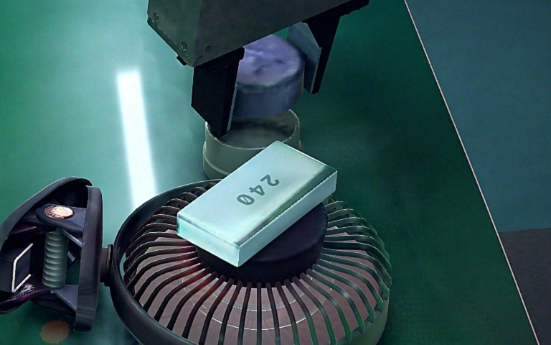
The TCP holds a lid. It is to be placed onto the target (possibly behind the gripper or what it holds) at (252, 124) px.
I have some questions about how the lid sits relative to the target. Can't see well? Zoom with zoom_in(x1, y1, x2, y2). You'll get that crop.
zoom_in(170, 30, 330, 190)
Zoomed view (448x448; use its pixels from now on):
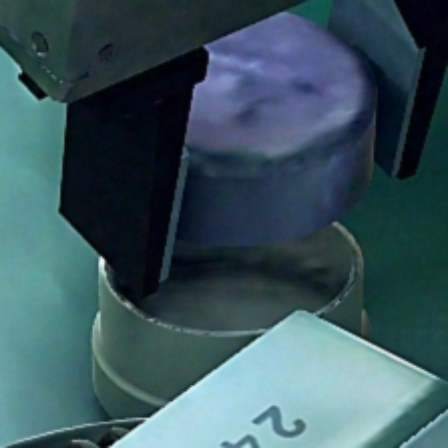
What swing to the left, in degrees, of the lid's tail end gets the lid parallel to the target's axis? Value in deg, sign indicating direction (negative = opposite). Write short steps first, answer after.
Leading end at (229, 159)
20 mm back along its center line: (232, 83)
If it were straight, that would be at (228, 80)
The difference has a component of 3.7 px to the right
At about 4.67 px/mm, that's 3.7 / 4.67 = 0.8 mm
Its tail end leans asin(0.8 / 20) = 2° that way, so its leading end points to the left
=> 2
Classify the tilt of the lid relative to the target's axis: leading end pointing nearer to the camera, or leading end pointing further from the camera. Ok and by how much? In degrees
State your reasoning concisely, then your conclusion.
Leading end at (229, 159)
20 mm back along its center line: (232, 83)
If it were straight, that would be at (228, 80)
The difference has a component of 3.2 px nearer to the camera
At about 2.45 px/mm, that's 3.2 / 2.45 = 1.3 mm
Its tail end leans asin(1.3 / 20) = 4° that way, so its leading end points further from the camera
=> 4 deg further
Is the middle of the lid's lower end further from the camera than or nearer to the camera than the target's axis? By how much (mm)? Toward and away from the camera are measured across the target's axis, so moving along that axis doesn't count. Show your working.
Leading end at (229, 159), target at (231, 263)
Gap along the axis ≈ 28.8 mm
Pushed straight on, it lands at (230, 271)
Its miss has a component of 7.9 px nearer to the camera
Scale that way ≈ 2.52 px/mm
Offset = 7.9 / 2.52 = 3.1 mm
=> 3.1 mm nearer
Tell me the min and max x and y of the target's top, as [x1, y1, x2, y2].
[100, 193, 362, 337]
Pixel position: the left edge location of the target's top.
(97, 265)
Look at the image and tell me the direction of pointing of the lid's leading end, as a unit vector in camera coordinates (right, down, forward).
[-0.04, 0.78, 0.62]
